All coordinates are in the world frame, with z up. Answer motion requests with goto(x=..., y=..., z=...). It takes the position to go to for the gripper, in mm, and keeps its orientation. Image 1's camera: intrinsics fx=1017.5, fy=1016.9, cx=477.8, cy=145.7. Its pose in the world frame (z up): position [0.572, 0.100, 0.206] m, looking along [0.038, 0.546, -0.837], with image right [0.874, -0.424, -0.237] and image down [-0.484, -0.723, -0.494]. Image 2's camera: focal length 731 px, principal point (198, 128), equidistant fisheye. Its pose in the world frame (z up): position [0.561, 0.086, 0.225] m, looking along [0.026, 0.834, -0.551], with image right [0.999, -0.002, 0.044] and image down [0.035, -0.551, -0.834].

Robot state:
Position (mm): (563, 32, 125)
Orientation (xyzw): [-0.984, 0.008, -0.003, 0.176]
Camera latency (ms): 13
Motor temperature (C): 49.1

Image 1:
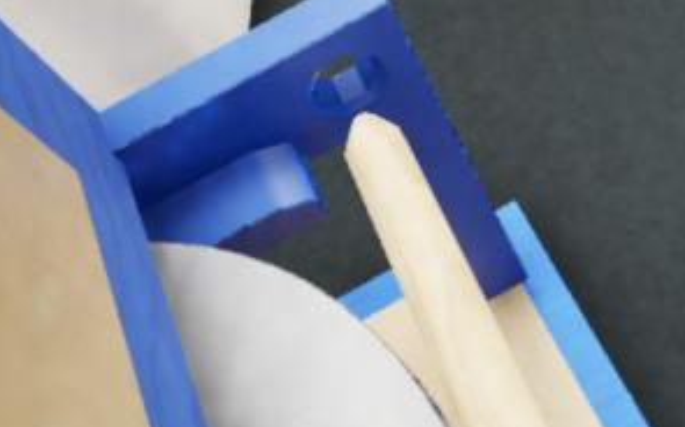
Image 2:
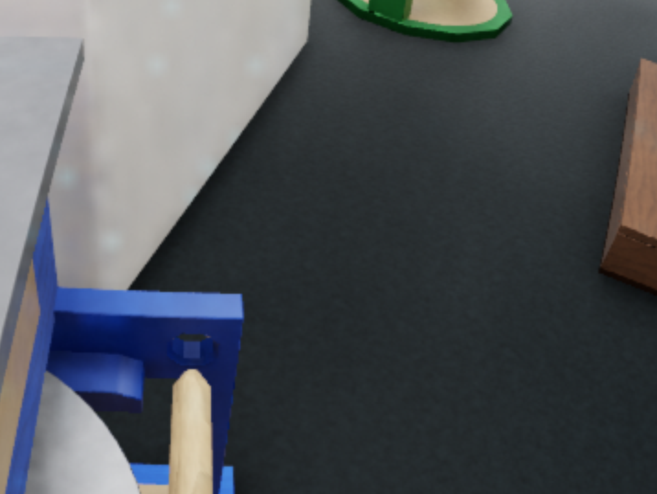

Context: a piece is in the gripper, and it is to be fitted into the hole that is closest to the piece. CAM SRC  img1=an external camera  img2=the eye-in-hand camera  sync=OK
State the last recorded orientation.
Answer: [-0.984, 0.008, -0.003, 0.176]
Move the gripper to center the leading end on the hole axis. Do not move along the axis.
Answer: goto(x=563, y=32, z=123)
